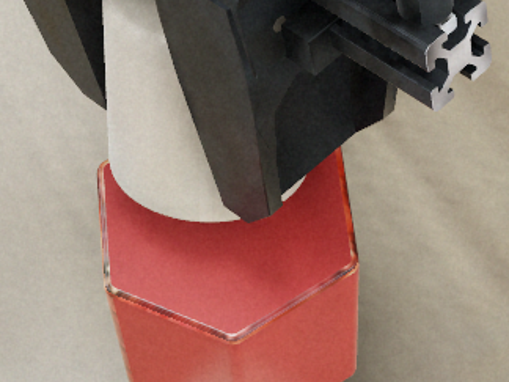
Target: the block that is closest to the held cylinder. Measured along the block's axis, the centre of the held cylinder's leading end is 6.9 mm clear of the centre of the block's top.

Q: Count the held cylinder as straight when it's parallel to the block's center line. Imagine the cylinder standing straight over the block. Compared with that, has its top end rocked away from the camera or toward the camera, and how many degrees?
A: Away from the camera, 21 degrees.

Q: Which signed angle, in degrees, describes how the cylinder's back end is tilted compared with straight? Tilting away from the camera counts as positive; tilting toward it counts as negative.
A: +21°

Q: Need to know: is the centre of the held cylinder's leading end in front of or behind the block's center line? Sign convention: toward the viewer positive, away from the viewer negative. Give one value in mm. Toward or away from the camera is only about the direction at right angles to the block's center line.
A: -5

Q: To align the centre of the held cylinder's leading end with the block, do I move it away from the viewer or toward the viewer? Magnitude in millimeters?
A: 5 mm toward

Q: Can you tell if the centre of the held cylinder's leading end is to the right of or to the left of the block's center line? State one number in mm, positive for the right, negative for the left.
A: -2

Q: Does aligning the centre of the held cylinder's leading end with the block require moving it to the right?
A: yes

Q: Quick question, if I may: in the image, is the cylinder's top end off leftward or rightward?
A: It is off 6° rightward.

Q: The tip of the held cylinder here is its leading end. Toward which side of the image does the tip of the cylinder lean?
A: Left

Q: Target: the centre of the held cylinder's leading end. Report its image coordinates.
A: (209, 159)

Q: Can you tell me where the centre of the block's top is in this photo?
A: (226, 213)

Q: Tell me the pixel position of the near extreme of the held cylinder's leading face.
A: (221, 224)

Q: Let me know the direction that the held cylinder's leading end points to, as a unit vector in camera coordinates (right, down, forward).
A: [-0.08, 0.77, 0.63]

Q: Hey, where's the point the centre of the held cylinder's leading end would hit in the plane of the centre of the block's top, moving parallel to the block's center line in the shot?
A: (212, 182)
